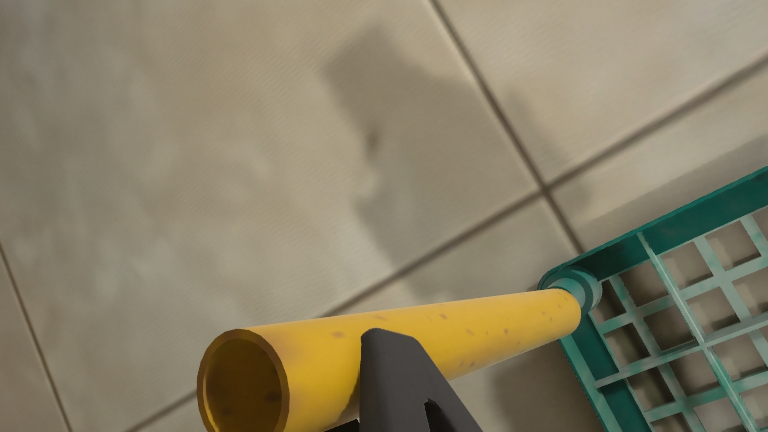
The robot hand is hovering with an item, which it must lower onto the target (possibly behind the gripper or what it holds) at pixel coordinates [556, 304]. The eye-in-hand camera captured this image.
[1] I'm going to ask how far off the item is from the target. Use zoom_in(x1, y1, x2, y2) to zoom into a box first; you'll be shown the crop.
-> zoom_in(500, 250, 610, 360)
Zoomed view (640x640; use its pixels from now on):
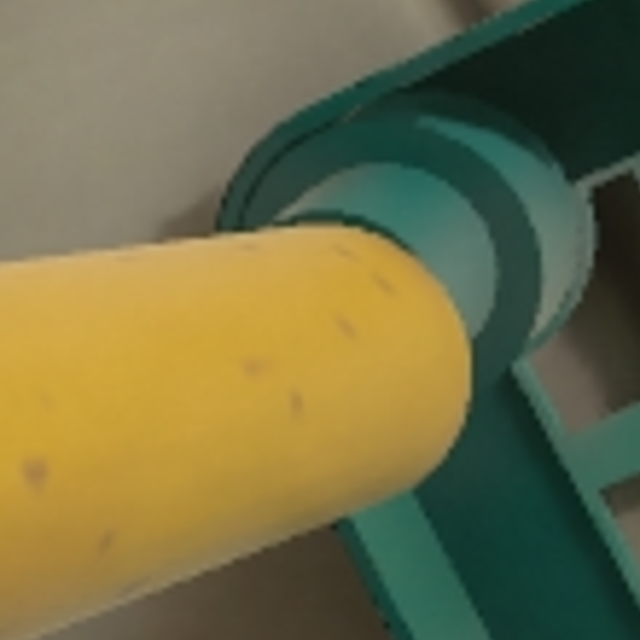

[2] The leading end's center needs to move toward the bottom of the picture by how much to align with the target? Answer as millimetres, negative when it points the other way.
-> -1.6

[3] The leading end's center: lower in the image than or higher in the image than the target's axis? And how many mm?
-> 1.6 mm lower

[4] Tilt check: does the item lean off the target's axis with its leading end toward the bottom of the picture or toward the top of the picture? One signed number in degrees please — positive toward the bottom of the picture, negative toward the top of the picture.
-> 6

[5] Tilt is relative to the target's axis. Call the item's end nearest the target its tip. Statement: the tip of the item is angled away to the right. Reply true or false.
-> true

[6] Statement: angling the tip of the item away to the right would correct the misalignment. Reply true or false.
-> false
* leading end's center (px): (328, 365)
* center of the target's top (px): (331, 317)
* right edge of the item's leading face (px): (472, 379)
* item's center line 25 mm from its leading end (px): (221, 392)
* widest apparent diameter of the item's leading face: 292 px
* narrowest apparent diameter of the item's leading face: 271 px
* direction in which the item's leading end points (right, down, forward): [0.52, 0.07, 0.85]
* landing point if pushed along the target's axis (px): (354, 341)
